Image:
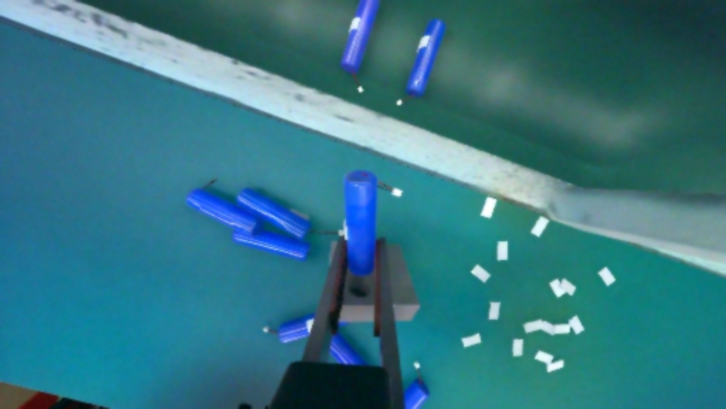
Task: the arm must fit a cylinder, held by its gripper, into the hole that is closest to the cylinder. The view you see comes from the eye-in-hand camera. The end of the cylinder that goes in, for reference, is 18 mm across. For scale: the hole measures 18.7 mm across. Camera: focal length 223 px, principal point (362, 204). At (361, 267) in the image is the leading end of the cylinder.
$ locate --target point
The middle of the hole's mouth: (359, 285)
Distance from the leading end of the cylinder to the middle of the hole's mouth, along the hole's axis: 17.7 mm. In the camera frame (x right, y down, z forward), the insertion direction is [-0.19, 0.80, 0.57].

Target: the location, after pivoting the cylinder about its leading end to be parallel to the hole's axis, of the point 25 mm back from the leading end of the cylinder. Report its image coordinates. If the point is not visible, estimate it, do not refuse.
(369, 241)
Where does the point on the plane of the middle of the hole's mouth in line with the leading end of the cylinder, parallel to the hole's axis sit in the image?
(357, 282)
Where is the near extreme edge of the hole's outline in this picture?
(356, 296)
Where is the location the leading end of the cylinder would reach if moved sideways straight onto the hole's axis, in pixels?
(364, 269)
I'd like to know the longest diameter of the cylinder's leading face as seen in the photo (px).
27
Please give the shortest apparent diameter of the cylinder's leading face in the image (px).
20
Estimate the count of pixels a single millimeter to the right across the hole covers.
1.4
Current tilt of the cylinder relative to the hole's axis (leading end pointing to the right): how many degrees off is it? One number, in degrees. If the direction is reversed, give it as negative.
+12
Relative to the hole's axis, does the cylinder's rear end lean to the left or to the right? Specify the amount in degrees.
12 deg left
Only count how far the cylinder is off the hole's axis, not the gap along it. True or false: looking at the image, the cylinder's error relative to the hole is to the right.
False
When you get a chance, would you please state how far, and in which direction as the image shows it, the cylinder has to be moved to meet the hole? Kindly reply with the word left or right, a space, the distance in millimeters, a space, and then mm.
right 2.5 mm
